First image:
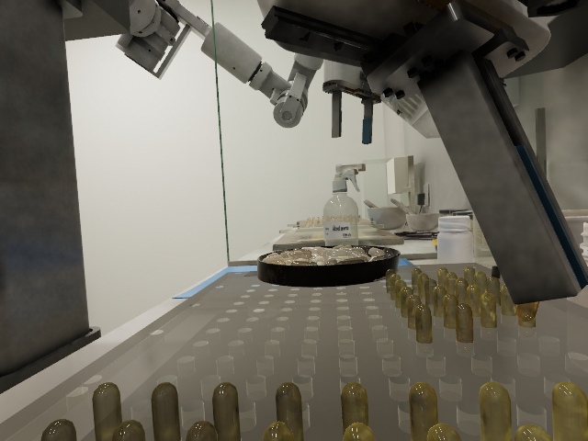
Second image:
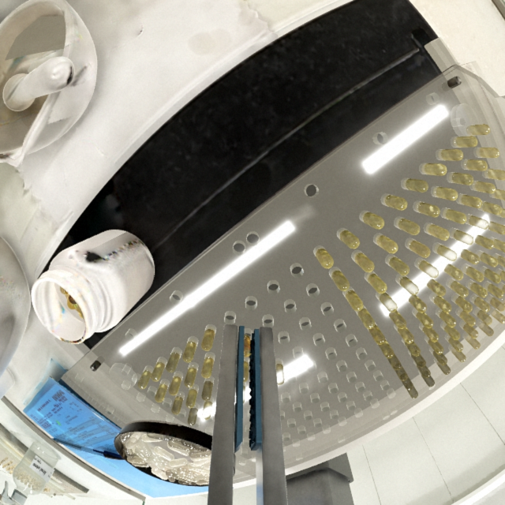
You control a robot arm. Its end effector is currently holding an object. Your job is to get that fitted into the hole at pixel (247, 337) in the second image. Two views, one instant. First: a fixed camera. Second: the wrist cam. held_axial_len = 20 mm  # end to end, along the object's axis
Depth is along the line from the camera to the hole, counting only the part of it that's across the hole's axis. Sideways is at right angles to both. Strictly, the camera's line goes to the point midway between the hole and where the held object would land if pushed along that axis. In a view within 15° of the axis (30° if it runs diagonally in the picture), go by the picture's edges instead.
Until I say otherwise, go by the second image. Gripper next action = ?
Swing the object's back end 14.0° away from the camera, pivoting on its leading end. Move the object 1.0 mm right and 5.8 mm away from the camera. Then guide it straight in.
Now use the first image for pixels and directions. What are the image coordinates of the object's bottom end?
x=523, y=320
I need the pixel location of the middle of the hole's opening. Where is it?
x=506, y=339
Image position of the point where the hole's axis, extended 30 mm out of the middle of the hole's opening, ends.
x=503, y=262
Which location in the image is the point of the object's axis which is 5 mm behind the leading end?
x=527, y=308
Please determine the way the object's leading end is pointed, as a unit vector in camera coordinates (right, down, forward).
[-0.08, 0.97, 0.24]
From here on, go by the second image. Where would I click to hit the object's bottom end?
x=245, y=338
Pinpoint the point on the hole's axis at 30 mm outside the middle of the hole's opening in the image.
x=245, y=373
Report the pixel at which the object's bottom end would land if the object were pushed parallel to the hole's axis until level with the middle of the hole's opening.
x=245, y=329
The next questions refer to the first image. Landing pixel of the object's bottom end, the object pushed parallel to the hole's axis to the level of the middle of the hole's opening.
x=524, y=342
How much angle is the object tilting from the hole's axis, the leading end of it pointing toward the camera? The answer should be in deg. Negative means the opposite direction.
-6.0
